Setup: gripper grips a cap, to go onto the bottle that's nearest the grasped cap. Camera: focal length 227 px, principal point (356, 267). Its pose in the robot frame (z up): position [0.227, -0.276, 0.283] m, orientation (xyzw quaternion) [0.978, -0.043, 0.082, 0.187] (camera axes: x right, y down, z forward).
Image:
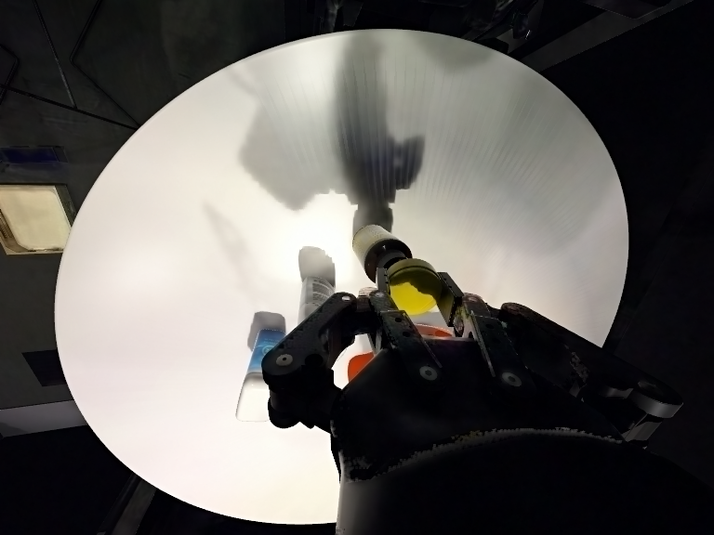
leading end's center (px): (409, 282)
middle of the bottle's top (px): (397, 273)
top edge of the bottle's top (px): (399, 256)
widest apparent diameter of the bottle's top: 36 px
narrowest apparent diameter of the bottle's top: 30 px
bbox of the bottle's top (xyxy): [380, 256, 414, 289]
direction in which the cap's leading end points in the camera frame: [0.04, -0.51, 0.86]
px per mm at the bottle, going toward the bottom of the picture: 1.0
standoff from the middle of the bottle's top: 34.2 mm
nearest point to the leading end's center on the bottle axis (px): (413, 290)
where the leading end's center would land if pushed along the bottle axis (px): (394, 265)

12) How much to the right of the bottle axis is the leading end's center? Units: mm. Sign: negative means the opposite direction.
-3.4

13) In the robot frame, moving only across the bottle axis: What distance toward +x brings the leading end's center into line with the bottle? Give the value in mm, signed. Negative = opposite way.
3.0

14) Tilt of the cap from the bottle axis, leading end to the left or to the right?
right

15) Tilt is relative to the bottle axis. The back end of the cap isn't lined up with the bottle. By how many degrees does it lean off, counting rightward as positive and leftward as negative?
-12.5°

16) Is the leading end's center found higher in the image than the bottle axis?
yes

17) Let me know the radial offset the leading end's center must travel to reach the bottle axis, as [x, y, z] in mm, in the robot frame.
[3.0, -7.8, 0.0]

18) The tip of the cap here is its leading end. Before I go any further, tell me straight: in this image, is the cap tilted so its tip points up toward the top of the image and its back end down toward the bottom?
Yes

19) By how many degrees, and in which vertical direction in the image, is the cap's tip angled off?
9.4° up

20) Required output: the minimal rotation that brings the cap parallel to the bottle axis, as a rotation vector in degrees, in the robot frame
[-9, 13, 0]
